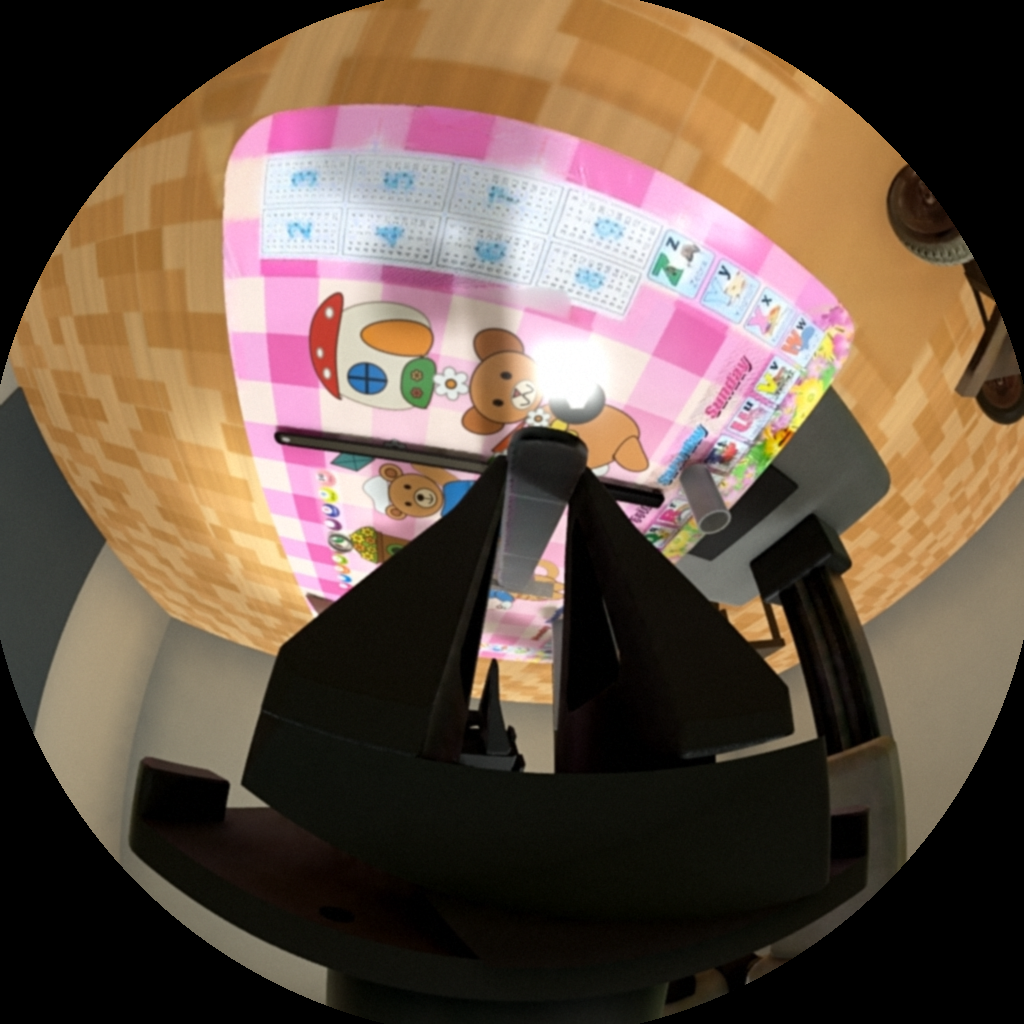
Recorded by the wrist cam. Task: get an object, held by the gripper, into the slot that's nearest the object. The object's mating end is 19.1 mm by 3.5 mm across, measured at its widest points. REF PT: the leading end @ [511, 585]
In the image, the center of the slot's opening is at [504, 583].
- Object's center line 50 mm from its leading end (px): [515, 569]
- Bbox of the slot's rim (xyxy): [490, 578, 519, 588]

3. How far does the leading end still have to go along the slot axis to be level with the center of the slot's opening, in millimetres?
Hard to tell from nearly end-on: roughly 0 to 10 mm. A side view would settle it.
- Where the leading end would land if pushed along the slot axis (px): [510, 585]
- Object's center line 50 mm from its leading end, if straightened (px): [530, 586]

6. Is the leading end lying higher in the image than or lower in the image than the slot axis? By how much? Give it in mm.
Lower, 1.3 mm

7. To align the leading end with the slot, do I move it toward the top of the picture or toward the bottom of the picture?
Up

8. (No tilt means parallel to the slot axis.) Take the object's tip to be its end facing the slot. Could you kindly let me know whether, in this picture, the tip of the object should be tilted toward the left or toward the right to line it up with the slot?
The tip should be tilted toward the left.

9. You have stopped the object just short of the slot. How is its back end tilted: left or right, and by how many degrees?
Left, 9.3°

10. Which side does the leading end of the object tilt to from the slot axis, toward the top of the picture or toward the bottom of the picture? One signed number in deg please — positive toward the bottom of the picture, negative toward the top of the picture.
+11.3

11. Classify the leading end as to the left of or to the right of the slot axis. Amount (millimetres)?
Right, 4.2 mm

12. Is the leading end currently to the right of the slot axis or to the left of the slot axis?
Right
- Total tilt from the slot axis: 14.7°
